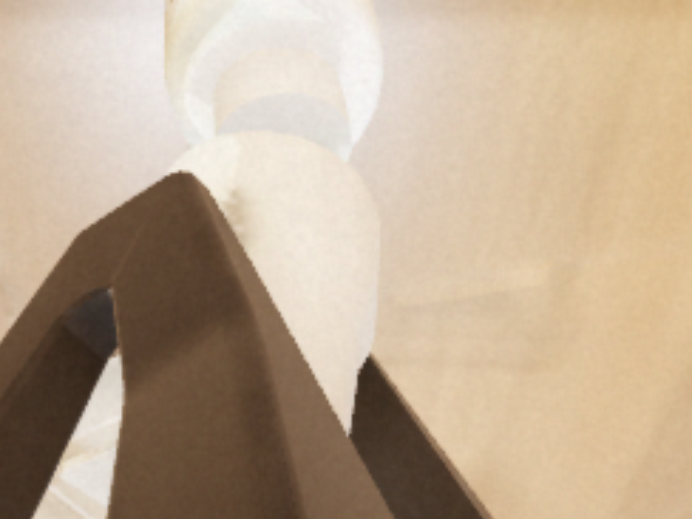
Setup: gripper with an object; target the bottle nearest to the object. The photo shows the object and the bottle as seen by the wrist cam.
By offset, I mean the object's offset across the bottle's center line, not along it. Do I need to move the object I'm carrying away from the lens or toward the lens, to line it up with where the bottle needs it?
I need to move it toward the lens.
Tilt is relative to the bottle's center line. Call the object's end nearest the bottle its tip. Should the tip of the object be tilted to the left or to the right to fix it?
The tip should be tilted to the left.
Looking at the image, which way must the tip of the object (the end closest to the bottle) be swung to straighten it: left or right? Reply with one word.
left
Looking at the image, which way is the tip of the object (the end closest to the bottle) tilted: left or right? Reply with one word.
right
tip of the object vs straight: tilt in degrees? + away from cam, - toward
+5°
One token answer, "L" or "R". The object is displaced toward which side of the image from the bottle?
L
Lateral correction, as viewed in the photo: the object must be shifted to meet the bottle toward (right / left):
Right
